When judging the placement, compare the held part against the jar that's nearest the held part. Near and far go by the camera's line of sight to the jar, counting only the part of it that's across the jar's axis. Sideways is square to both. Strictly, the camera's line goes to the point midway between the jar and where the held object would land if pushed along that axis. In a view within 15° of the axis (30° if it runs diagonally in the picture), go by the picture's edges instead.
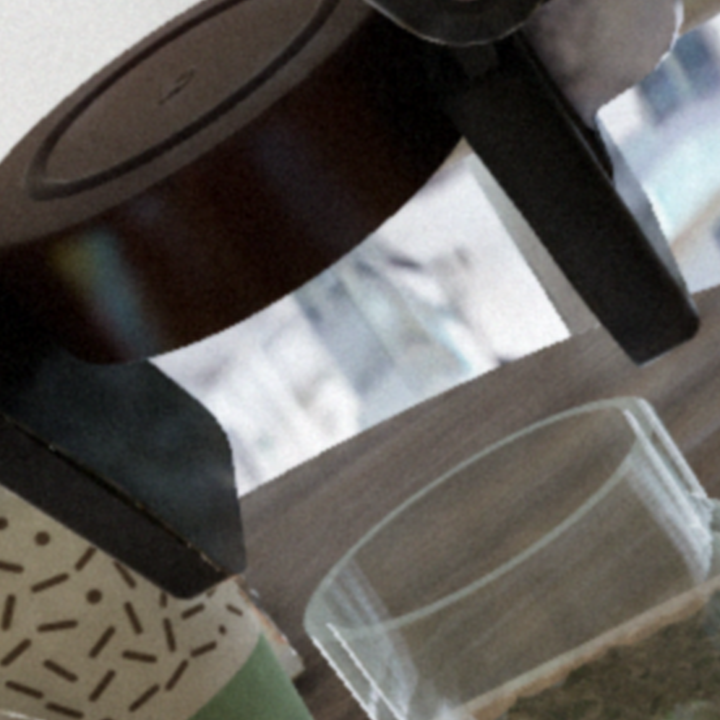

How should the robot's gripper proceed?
Tilt the held part's tail end 4° right and 16° to the far side, pivoting on its lower end. Shift the held part 5 mm to the near side. Then slide it straight on.

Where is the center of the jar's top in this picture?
[479, 511]

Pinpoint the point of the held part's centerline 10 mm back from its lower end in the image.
[199, 102]

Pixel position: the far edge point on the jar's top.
[451, 469]

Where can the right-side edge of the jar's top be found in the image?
[649, 401]

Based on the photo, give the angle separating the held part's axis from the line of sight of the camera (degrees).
72°

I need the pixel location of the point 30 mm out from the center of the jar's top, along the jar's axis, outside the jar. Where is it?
[293, 234]

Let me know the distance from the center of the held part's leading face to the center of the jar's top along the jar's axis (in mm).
33 mm

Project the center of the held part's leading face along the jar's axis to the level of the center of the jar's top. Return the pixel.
[473, 498]

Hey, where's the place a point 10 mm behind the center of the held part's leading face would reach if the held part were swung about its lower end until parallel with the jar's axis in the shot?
[203, 94]
